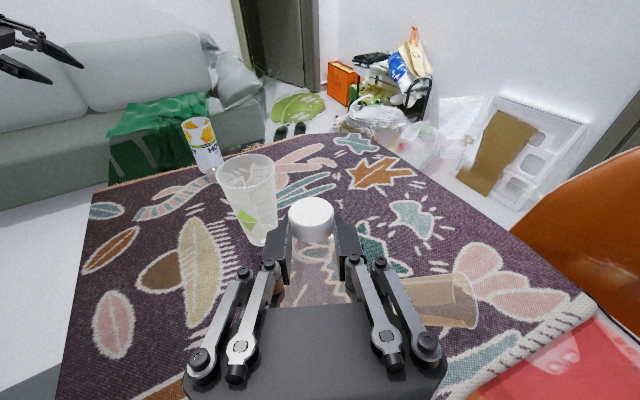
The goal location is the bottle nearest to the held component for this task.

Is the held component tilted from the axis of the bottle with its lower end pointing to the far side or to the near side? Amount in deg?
Near side, 3°
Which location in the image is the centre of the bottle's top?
[312, 242]
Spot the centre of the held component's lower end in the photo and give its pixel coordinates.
[312, 226]
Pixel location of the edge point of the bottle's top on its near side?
[314, 262]
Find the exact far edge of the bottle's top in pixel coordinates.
[311, 224]
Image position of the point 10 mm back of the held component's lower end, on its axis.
[311, 216]
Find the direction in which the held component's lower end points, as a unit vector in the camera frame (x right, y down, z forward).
[0.04, 0.76, 0.65]
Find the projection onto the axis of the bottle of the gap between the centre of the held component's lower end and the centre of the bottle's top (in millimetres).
19.5 mm
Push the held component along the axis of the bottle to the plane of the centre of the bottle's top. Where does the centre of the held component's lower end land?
[313, 242]
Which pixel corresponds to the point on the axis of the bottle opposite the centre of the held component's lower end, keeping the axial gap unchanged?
[311, 225]
